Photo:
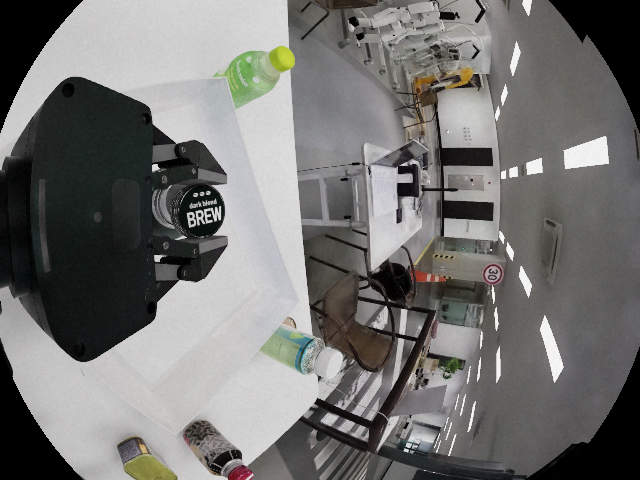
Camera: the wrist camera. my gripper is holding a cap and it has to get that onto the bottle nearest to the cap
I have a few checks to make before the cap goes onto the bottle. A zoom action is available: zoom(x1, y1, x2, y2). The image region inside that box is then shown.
zoom(130, 150, 230, 250)
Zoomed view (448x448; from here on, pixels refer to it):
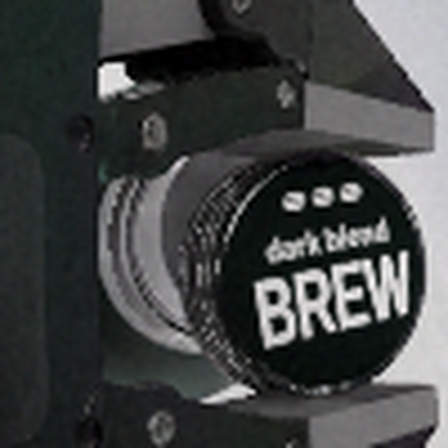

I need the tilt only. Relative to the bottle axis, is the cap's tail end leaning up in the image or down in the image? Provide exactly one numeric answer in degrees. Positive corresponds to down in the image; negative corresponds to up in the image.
0.3

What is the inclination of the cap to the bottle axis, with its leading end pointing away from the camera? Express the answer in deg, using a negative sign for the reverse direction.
1.1
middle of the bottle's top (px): (250,229)
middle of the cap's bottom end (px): (283,274)
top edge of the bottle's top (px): (244,130)
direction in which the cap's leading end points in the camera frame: [-0.81, -0.08, 0.58]
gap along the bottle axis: 9.7 mm
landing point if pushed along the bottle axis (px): (261,276)
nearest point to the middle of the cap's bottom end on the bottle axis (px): (272,225)
